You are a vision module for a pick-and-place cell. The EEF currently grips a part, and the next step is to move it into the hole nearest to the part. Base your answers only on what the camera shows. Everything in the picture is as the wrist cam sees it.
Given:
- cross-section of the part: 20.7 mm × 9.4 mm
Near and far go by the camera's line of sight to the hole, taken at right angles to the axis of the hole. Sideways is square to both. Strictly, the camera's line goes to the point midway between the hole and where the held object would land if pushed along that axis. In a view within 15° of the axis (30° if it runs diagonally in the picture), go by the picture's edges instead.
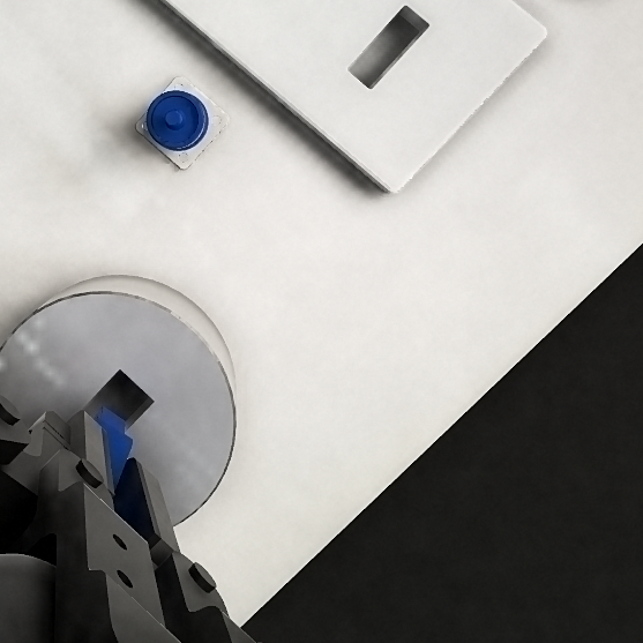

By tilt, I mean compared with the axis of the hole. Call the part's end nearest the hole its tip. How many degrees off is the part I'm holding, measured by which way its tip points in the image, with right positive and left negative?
-7°
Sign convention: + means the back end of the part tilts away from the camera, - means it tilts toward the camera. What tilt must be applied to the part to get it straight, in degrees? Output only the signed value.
-4
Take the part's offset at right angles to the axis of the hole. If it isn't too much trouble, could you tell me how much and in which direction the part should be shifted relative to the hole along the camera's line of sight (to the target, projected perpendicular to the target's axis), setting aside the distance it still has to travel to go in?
5 mm toward the camera
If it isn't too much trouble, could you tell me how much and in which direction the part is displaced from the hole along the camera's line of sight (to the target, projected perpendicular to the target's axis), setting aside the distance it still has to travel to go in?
5 mm away from the camera
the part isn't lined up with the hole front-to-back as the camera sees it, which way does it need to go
forward, toward the camera
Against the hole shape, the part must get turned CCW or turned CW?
CW
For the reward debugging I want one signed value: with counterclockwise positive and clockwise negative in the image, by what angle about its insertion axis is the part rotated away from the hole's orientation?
7°
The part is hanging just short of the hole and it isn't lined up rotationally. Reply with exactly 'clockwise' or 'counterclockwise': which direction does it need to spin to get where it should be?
clockwise
